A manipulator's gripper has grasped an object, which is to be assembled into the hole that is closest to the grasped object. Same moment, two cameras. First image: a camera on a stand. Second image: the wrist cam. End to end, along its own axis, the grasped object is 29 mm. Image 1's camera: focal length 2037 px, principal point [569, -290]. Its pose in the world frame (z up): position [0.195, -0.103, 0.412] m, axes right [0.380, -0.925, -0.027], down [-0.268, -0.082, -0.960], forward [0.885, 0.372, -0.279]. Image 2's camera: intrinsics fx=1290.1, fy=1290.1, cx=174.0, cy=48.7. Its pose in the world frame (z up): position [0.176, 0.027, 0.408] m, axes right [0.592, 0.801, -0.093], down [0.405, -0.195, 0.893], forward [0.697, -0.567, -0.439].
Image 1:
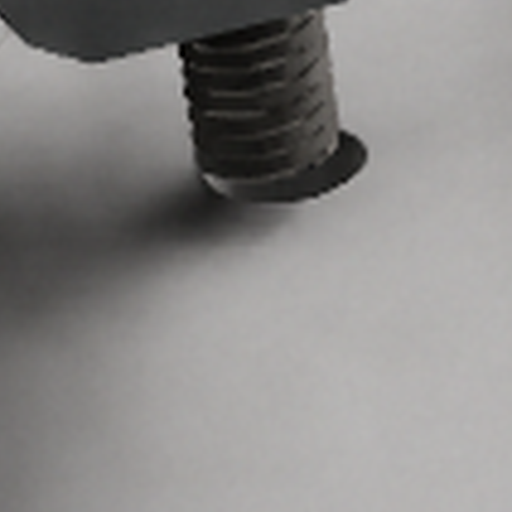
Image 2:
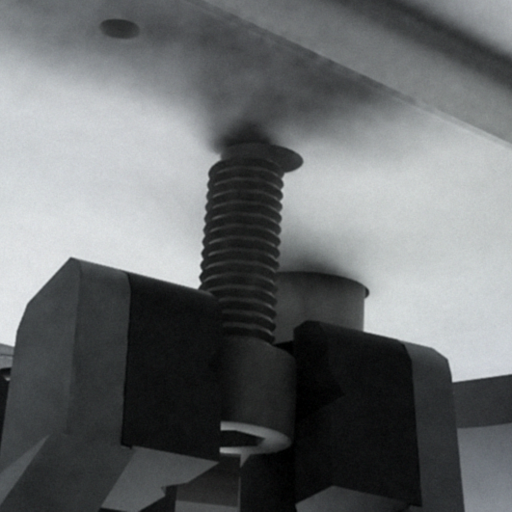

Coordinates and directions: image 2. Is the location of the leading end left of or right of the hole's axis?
left
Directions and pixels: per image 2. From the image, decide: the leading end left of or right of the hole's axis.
left
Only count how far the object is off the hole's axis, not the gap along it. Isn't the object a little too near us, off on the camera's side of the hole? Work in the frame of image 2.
Yes
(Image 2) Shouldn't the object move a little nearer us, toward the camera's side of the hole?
No
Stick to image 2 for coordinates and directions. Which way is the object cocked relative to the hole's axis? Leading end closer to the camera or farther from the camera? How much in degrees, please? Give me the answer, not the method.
farther, 4°
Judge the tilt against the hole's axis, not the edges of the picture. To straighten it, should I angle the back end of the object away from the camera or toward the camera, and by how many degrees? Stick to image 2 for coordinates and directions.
Away from the camera, 4 degrees
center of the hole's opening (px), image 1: [286, 160]
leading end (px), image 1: [268, 148]
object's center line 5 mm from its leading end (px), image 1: [256, 68]
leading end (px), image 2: [246, 170]
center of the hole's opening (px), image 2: [261, 159]
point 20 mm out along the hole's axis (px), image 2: [249, 342]
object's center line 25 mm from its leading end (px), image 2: [229, 402]
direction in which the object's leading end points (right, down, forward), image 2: [0.09, -0.86, 0.50]
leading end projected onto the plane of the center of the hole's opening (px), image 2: [247, 153]
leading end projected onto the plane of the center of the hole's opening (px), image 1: [270, 180]
